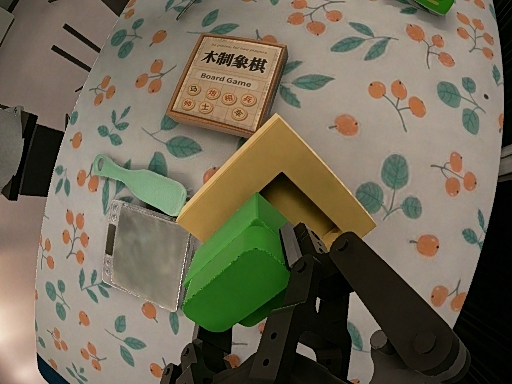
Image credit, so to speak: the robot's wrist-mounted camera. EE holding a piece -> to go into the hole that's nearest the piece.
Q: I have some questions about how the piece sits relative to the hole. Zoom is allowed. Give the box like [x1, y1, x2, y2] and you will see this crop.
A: [110, 74, 420, 384]
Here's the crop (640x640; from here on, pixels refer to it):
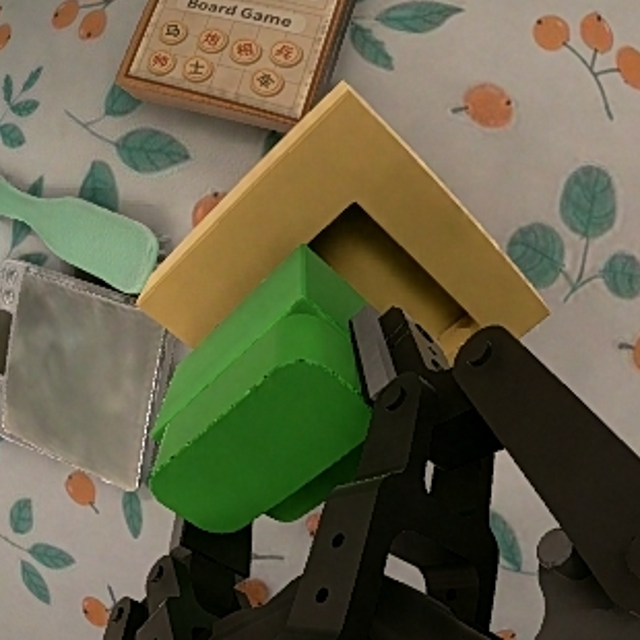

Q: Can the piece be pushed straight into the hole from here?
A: No. Swing the piece's rear end 7° away from the camera, pivoting on its leading end. Move the piece 15.5 mm right and 7.3 mm towards the camera. Then slide it straight in.
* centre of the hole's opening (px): (350, 330)
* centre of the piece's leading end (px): (305, 367)
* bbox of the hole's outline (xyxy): [212, 200, 482, 428]
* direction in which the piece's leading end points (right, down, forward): [0.00, -0.32, 0.95]
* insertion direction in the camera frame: [0.01, -0.43, 0.90]
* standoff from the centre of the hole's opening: 9.5 mm
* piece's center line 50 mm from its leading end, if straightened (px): (305, 484)
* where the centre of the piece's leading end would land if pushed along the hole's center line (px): (305, 350)
